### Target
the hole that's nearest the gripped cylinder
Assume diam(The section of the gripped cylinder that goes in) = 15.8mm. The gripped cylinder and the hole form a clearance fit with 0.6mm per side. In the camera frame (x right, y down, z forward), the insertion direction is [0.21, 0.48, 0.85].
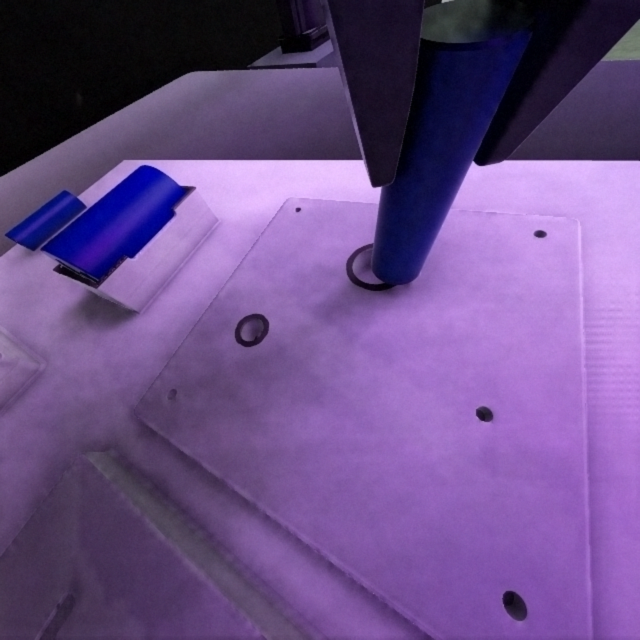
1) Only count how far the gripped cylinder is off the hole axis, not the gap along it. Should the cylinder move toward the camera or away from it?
away
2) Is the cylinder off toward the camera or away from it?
toward
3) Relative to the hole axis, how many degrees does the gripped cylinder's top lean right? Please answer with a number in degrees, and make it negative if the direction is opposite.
+7
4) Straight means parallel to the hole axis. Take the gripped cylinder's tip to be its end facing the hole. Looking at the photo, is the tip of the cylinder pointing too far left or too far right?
It's pointing too far left.
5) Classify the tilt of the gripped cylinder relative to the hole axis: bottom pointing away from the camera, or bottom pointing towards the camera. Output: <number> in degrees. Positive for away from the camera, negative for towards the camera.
+4
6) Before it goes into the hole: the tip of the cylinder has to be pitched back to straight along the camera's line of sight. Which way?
Toward the lens
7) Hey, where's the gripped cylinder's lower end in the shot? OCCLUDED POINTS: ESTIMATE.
[395, 265]
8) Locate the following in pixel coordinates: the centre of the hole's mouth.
[376, 264]
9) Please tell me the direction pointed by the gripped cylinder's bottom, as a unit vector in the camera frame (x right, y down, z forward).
[0.11, 0.42, 0.90]
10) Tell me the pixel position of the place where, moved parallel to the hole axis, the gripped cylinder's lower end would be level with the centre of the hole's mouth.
[394, 272]
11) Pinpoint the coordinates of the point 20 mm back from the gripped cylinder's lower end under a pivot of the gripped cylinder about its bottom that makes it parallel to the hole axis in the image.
[401, 210]
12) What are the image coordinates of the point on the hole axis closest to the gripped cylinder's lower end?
[376, 258]
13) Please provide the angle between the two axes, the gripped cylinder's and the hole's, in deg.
8
